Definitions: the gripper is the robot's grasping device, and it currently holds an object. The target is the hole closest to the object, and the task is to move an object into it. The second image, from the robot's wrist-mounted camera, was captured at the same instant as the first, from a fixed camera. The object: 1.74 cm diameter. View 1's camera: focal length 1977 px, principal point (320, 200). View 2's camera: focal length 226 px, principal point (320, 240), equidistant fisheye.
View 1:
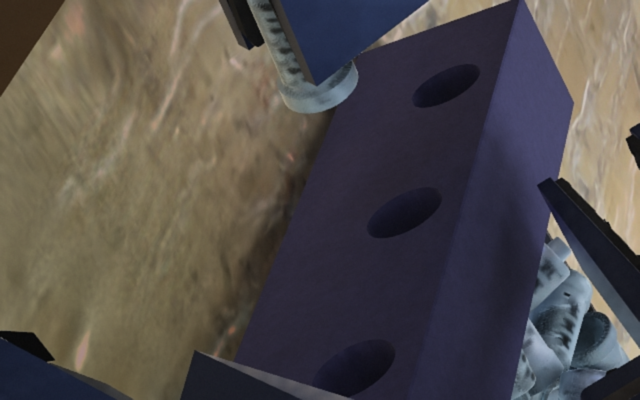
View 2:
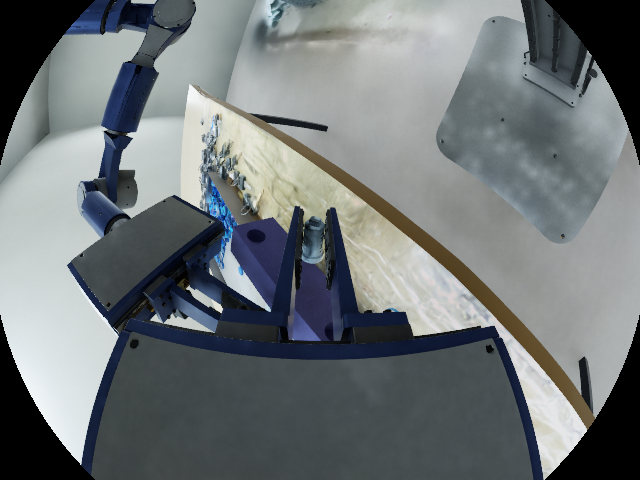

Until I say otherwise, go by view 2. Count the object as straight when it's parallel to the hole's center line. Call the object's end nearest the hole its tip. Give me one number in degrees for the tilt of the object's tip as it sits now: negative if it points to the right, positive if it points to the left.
-15°
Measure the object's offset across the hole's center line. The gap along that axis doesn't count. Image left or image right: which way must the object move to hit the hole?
Image left
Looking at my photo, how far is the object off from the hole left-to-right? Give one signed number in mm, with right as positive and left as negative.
+7.4 mm
